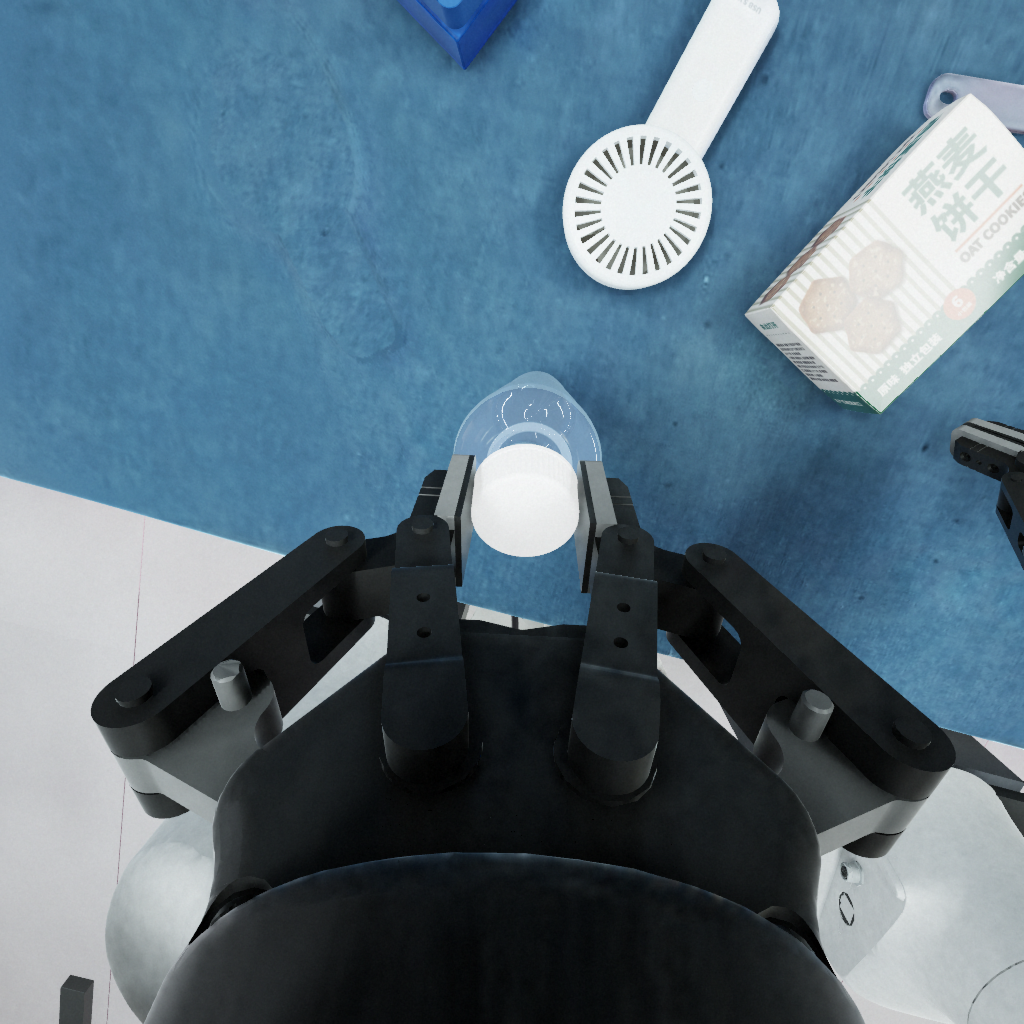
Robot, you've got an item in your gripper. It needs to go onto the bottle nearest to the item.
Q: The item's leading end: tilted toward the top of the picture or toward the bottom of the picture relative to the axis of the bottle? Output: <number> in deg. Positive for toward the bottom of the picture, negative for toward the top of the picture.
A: -24

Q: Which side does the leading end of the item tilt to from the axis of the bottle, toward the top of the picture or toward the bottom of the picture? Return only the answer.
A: up

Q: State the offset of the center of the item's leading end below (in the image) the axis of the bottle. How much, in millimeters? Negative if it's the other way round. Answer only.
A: 0.5

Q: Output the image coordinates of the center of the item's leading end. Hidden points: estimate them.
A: [525, 488]

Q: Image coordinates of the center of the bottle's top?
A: [528, 466]

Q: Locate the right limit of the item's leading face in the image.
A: [577, 488]

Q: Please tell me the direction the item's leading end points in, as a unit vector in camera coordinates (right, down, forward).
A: [0.03, -0.63, 0.78]

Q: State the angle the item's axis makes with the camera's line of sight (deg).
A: 37

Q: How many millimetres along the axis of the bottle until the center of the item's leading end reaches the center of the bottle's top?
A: Can't tell exactly from nearly end-on: roughly 28 to 50 mm. A look from the side would settle it.

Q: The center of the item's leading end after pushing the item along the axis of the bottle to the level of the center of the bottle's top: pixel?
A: [528, 467]

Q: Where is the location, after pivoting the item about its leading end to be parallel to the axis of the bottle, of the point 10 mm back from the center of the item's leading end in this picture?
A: [524, 495]
